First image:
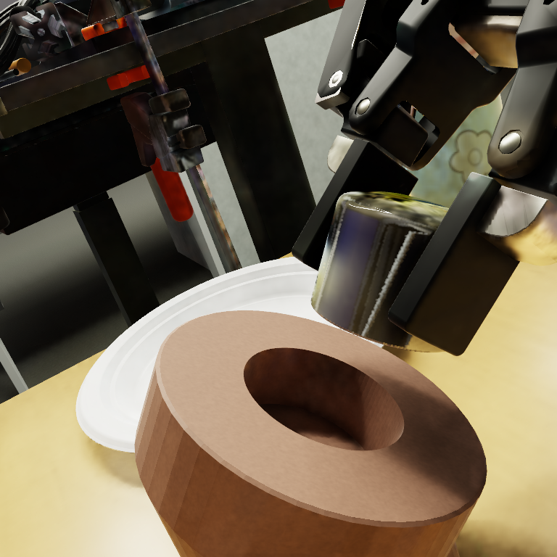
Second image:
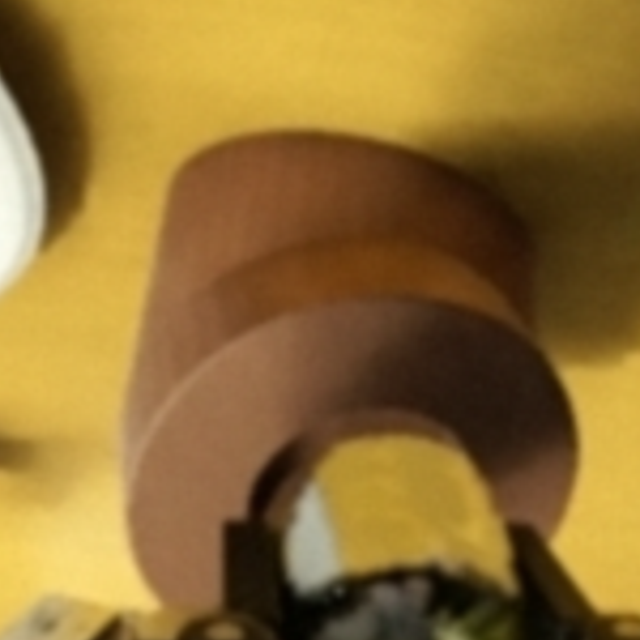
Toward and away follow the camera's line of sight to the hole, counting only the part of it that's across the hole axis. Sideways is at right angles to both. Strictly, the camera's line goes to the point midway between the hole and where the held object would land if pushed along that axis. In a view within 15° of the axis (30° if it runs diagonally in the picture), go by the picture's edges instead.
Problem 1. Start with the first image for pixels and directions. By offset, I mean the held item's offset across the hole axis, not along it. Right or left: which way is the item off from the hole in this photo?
It's off to the right.
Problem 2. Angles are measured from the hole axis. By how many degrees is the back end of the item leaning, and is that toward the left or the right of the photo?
6°, toward the left.
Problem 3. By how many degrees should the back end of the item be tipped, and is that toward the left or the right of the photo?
6°, toward the right.
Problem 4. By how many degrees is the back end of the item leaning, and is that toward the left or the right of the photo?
6°, toward the left.
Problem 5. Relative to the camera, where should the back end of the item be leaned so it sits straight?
Toward the camera
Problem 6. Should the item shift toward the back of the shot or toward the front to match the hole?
Toward the front
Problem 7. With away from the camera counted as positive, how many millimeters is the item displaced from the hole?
10 mm
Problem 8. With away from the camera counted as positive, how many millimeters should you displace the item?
-10 mm
